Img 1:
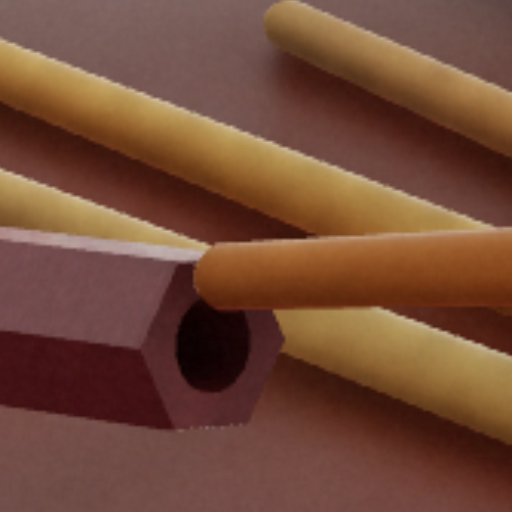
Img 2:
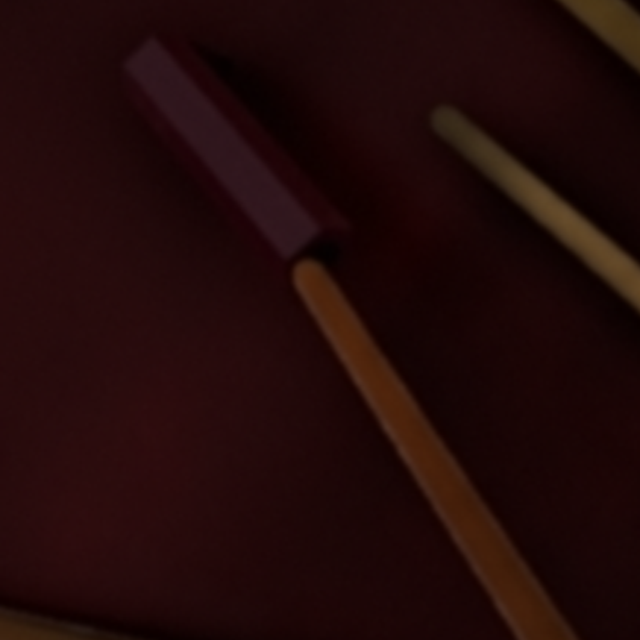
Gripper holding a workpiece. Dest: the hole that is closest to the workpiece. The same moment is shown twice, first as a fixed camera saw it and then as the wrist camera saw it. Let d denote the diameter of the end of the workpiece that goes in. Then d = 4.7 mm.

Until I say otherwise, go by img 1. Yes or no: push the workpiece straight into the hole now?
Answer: No. Tilt the workpiece's rear end 5 degrees down in the image and 6 degrees away from the camera, pivoting on its leading end. Shift the workpiece 4.2 mm down in the image and 2.7 mm away from the camera. Then slide it straight in.
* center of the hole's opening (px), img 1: [213, 343]
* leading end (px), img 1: [212, 277]
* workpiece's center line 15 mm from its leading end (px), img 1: [356, 272]
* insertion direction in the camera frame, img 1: [-0.61, -0.07, 0.79]
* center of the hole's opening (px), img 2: [320, 259]
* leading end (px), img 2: [303, 267]
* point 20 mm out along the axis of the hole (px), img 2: [402, 355]
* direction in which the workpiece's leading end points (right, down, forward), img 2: [-0.51, -0.73, 0.46]
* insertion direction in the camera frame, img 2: [-0.61, -0.70, 0.37]
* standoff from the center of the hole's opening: 2.1 mm
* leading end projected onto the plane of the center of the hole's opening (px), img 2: [295, 257]
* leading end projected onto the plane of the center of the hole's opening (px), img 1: [190, 274]

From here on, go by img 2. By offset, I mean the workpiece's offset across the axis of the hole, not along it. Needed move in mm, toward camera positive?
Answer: -4.4 mm

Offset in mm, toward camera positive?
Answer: 4.4 mm
